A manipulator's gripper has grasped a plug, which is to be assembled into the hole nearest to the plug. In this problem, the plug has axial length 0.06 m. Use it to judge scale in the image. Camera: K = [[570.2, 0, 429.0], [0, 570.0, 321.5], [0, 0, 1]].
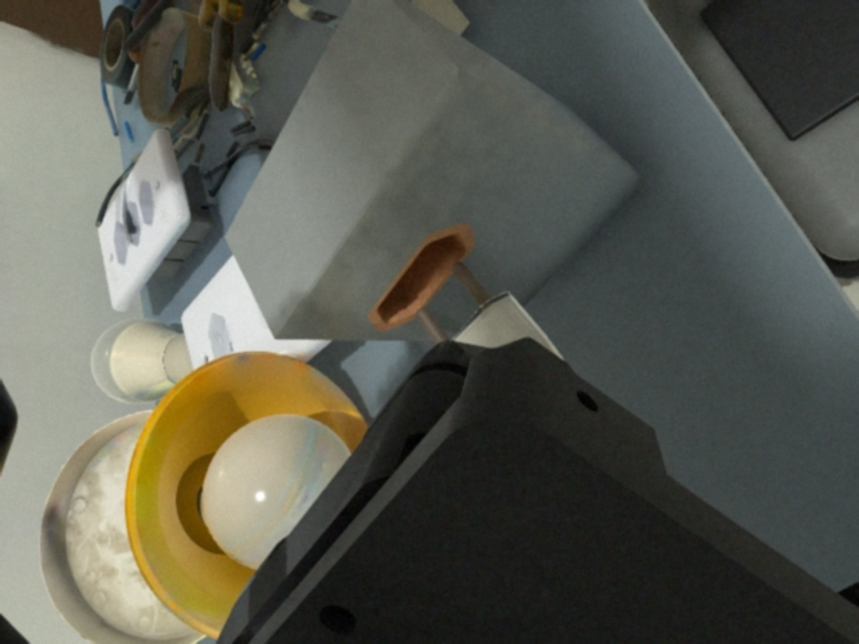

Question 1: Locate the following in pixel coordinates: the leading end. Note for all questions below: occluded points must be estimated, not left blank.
[436, 287]
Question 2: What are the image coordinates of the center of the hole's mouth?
[421, 281]
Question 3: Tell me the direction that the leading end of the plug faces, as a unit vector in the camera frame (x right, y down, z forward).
[-0.54, -0.72, 0.44]
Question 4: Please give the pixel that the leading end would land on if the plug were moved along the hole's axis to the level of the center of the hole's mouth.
[433, 283]
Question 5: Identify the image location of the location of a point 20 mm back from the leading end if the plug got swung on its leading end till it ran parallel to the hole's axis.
[470, 335]
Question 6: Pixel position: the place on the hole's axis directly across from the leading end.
[424, 285]
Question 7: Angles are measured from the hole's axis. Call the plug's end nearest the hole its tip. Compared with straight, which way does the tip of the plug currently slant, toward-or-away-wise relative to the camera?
Toward the camera
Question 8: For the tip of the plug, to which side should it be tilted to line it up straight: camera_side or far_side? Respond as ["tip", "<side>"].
["tip", "far_side"]
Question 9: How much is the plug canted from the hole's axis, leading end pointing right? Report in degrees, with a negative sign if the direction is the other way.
-2
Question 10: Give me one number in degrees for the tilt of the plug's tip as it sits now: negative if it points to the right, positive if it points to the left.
+2°
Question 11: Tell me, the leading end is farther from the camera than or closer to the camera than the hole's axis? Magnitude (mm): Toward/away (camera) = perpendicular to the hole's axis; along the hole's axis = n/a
farther, 5 mm
